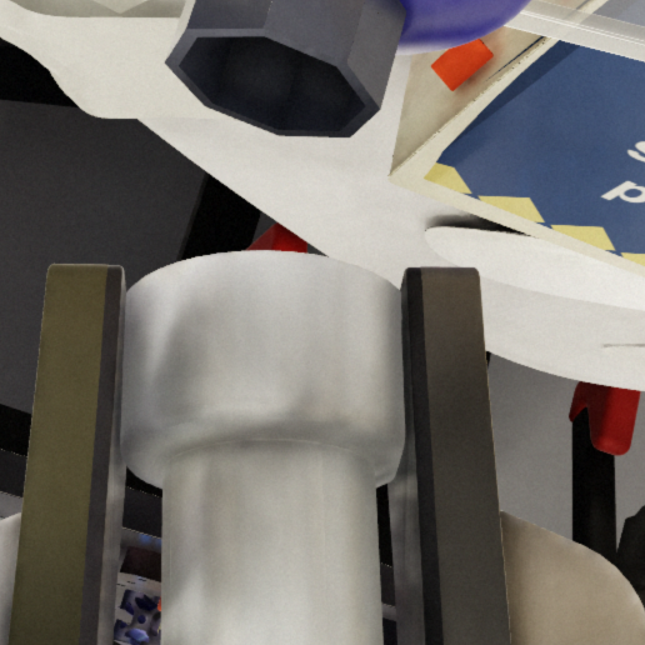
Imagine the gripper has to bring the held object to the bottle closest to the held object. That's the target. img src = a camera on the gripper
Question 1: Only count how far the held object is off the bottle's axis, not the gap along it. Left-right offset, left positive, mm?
-6.0 mm
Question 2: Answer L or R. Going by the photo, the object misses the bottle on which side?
R
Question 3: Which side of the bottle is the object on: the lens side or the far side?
the far side
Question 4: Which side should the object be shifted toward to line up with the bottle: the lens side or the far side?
the lens side
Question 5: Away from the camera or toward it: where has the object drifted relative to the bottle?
Away from it
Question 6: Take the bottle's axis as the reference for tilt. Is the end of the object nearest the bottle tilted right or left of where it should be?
left
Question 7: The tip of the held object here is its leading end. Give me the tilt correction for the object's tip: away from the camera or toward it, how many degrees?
Toward the camera, 7.9°
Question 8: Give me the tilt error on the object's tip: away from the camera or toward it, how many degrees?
Away from the camera, 7.9°
